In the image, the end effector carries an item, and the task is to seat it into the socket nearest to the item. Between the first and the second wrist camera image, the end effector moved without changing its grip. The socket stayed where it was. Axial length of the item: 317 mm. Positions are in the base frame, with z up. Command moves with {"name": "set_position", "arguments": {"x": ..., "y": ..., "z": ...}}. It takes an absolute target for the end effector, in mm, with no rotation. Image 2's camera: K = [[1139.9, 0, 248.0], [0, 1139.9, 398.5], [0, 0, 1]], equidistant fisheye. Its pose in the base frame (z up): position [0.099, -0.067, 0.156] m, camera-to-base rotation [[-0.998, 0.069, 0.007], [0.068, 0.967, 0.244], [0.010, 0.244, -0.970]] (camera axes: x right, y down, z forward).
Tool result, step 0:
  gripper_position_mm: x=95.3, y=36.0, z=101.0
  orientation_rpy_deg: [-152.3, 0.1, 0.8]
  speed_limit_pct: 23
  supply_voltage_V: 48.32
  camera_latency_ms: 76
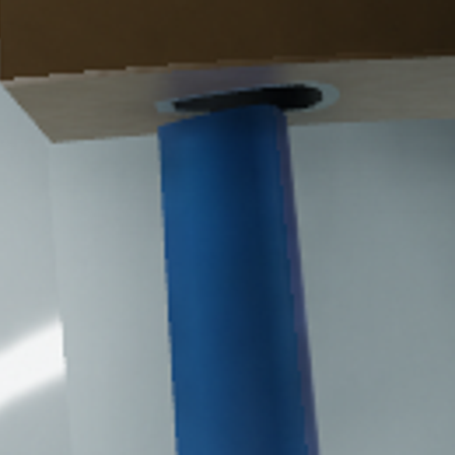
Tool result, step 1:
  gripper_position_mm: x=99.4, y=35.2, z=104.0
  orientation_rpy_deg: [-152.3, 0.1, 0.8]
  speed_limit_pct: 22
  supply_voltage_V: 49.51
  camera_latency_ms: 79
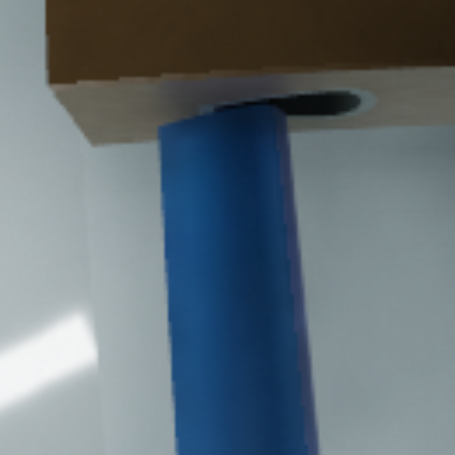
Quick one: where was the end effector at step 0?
x=95.3, y=36.0, z=101.0

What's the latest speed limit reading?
22%

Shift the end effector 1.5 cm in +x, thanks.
{"name": "set_position", "arguments": {"x": 114.4, "y": 35.2, "z": 104.0}}
